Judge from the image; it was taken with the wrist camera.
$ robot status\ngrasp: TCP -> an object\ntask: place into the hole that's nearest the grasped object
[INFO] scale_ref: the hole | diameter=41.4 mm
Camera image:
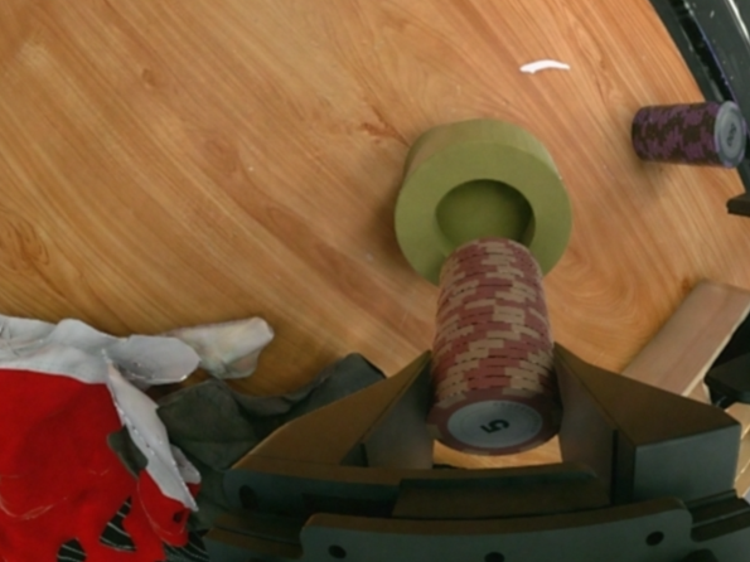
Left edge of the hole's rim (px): [431, 229]
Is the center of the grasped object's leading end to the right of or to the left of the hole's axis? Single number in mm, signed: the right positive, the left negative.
2.1
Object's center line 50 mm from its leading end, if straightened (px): [494, 373]
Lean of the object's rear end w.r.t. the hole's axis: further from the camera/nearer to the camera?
Further
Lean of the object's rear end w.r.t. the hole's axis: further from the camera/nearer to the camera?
Further
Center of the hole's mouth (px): [483, 227]
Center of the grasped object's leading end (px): [490, 278]
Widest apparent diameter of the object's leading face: 100 px
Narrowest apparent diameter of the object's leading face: 77 px
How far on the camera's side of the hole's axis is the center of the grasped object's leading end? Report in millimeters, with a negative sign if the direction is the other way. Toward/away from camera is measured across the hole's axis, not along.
-16.8
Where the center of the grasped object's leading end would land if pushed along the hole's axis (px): [490, 263]
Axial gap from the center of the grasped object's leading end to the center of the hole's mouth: 10.9 mm
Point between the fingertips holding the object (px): [495, 364]
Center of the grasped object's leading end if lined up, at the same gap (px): [484, 241]
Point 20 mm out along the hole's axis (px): [484, 254]
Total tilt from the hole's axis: 5 degrees
